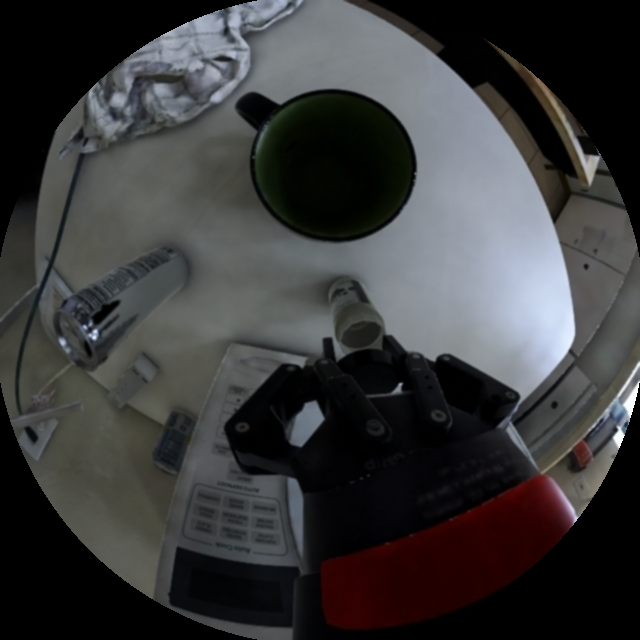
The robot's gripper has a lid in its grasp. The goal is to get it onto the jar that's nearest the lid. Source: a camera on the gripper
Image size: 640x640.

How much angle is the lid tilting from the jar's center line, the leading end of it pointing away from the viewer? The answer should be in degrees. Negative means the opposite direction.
-7
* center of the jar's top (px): [363, 340]
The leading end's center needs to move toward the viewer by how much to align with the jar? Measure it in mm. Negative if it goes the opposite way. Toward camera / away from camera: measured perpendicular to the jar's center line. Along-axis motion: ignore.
+1.2
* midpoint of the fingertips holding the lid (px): [357, 346]
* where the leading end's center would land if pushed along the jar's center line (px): [356, 343]
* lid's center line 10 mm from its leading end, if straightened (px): [367, 382]
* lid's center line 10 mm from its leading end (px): [367, 383]
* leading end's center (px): [364, 371]
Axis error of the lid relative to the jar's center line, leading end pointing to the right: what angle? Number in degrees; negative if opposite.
+3
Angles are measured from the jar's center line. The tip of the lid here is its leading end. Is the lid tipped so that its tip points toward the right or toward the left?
Its tip points toward the right.
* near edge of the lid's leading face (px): [357, 350]
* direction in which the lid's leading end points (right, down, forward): [-0.03, -0.61, 0.79]
